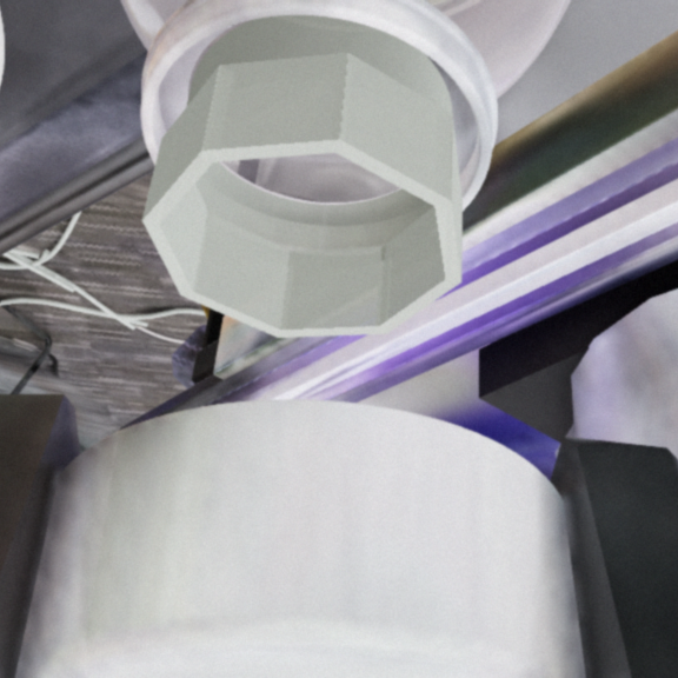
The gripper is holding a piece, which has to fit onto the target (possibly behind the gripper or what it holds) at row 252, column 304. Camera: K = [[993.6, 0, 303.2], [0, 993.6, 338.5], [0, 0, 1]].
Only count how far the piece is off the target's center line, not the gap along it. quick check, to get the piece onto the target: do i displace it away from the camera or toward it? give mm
away from the camera, 7.0 mm

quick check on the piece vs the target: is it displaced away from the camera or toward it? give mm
toward the camera, 7.0 mm

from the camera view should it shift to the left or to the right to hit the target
to the left

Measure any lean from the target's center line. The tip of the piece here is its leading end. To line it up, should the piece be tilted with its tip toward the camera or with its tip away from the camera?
Tilt it 4.0° with its tip toward the camera.

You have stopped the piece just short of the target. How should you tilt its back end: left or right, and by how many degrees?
Left, 3.6°

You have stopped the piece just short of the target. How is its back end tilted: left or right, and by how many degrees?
Right, 3.6°

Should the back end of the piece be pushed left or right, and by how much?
Left, 3.6°
